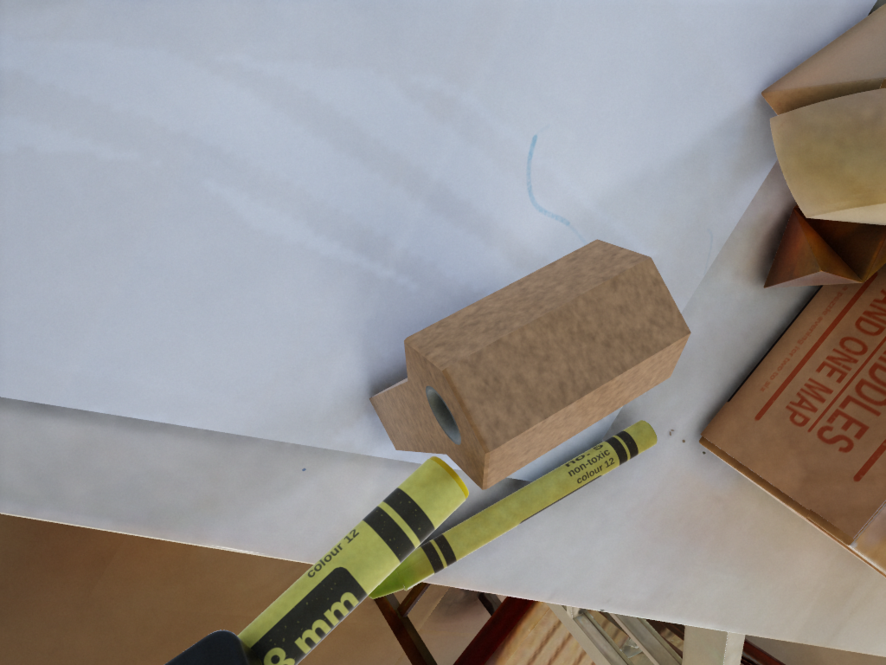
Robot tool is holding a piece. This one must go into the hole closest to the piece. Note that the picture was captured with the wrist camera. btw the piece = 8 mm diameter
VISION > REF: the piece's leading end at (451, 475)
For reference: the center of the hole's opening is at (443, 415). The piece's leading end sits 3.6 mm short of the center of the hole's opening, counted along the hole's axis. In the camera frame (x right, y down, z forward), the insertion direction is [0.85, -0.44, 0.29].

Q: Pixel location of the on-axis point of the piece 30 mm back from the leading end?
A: (289, 629)
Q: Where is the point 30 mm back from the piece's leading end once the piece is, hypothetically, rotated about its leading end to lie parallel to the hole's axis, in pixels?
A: (261, 587)
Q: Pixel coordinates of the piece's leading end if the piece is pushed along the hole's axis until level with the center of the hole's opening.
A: (471, 462)
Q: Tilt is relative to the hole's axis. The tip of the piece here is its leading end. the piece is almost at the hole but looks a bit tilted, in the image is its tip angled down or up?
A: its tip is angled up.
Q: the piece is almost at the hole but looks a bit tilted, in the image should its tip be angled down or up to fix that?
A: its tip should be angled down.
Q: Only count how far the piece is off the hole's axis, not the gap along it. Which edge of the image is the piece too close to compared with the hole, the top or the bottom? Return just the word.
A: bottom
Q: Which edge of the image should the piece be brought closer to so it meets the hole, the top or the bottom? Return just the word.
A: top
